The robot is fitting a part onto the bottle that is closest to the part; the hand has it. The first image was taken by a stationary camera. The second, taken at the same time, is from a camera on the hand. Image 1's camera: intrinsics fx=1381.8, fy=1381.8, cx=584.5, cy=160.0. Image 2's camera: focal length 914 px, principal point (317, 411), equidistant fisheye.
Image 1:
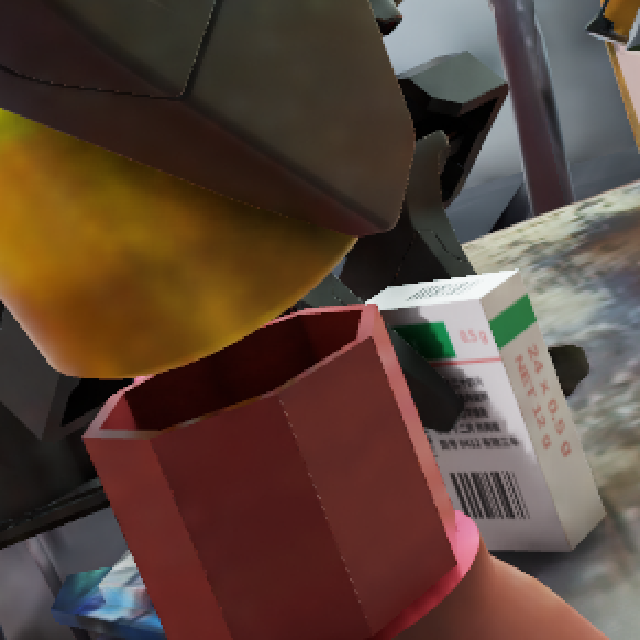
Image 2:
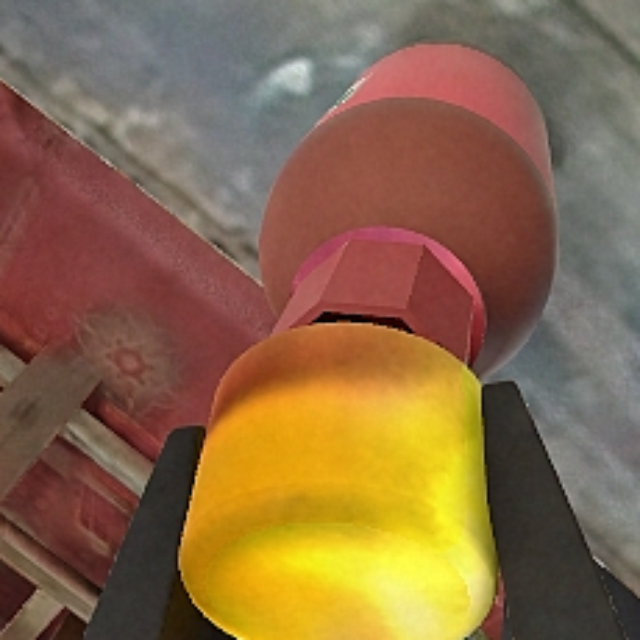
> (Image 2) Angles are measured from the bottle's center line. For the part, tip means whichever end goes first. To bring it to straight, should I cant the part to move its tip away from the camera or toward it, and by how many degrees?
Tip away from the camera, 14°
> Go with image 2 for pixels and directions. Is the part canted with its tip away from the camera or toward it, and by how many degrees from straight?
Tip toward the camera, 14°
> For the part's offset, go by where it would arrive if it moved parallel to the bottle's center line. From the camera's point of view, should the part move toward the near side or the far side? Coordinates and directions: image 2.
Toward the far side.
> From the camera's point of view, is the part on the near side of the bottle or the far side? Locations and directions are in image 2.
The near side.
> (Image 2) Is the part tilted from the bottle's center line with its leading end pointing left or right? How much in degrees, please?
Left, 9°
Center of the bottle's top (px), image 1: (236, 367)
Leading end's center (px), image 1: (225, 266)
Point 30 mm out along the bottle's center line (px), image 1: (113, 59)
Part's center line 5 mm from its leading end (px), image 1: (197, 223)
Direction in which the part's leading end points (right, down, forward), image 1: [0.39, 0.81, 0.44]
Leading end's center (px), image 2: (353, 415)
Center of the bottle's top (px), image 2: (360, 396)
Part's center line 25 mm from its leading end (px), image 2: (337, 589)
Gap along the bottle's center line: 9.0 mm
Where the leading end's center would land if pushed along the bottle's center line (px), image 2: (365, 380)
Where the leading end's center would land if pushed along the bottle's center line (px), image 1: (260, 354)
